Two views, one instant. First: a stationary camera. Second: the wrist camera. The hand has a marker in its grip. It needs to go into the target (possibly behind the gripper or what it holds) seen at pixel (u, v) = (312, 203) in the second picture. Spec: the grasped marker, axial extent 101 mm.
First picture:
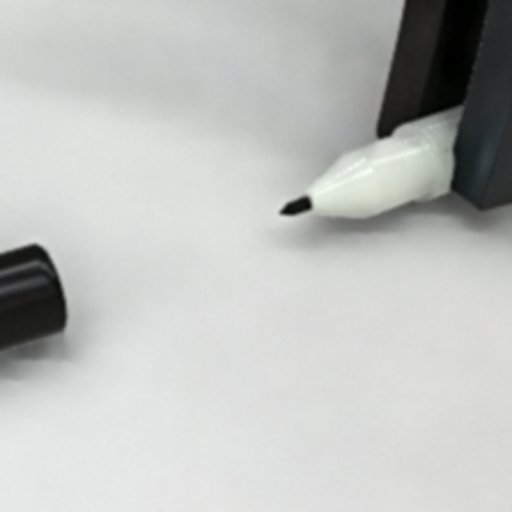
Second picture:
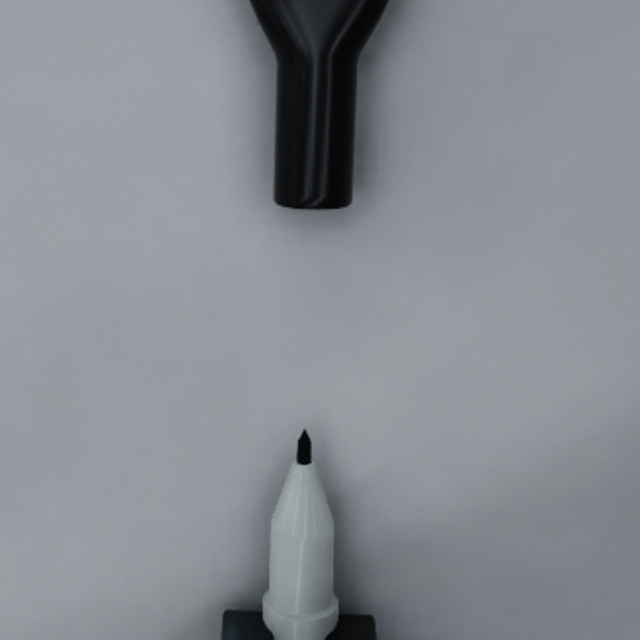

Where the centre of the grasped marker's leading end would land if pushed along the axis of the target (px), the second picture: (311, 203)
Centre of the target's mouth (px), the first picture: (50, 287)
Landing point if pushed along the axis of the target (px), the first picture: (50, 288)
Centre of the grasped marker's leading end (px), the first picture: (277, 214)
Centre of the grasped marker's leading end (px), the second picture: (304, 427)
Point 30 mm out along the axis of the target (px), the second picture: (306, 424)
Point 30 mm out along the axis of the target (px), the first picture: (274, 213)

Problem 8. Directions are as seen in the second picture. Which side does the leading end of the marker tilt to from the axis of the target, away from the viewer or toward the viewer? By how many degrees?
0.4° away
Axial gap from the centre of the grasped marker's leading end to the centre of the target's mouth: 30.4 mm
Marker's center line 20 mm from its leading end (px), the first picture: (387, 173)
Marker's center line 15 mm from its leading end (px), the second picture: (302, 529)

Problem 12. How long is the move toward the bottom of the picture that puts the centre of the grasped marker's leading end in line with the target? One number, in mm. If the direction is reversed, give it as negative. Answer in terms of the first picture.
-0.2
